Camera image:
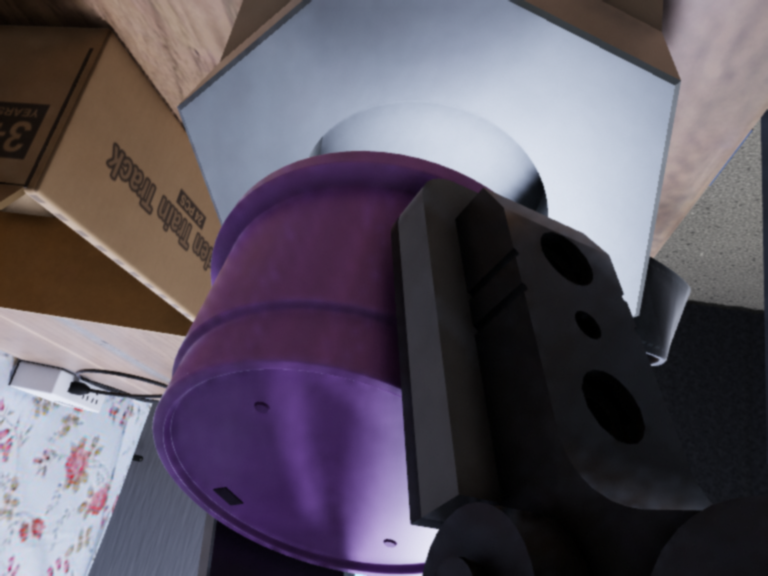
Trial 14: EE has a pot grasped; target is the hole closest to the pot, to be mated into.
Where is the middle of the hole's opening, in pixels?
x=419, y=217

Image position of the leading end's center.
x=384, y=306

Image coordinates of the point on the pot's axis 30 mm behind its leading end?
x=338, y=460

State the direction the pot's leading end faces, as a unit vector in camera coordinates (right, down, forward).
[0.20, -0.65, 0.73]

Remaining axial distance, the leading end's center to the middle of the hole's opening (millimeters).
49 mm

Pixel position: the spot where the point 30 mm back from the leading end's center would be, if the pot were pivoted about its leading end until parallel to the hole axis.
x=342, y=462

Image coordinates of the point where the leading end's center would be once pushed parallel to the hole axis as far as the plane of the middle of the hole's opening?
x=424, y=158

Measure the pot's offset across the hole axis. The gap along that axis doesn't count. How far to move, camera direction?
16 mm away from the camera.

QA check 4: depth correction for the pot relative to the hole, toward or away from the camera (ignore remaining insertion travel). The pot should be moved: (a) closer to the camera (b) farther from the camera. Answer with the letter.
b

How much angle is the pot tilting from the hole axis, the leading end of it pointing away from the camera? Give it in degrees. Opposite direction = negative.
0

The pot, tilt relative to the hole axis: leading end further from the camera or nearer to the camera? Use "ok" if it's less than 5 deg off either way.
ok
